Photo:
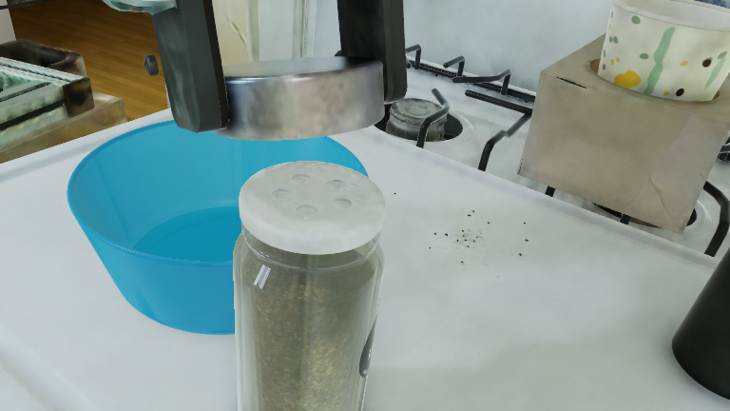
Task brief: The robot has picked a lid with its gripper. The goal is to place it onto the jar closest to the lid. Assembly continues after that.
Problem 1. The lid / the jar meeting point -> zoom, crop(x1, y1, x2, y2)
crop(110, 0, 460, 350)
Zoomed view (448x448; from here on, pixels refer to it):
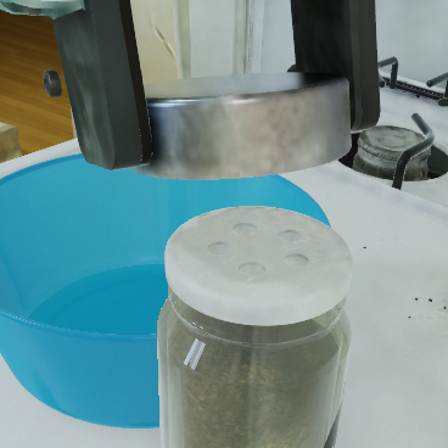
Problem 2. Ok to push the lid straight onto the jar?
Not yet. Swing the lid's top 8° right and 13° toward the camera, pivoting on its bottom. Shift the lid 5 mm right and 7 mm toward the camera. Then push it straight on.
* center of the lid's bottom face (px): [240, 155]
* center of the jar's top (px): [260, 247]
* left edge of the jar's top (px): [164, 242]
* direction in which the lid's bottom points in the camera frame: [0.05, 0.94, 0.34]
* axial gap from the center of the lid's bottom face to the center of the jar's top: 17 mm
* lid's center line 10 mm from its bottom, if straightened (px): [242, 107]
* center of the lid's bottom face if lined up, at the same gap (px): [265, 172]
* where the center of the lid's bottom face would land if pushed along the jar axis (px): [237, 228]
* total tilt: 15°
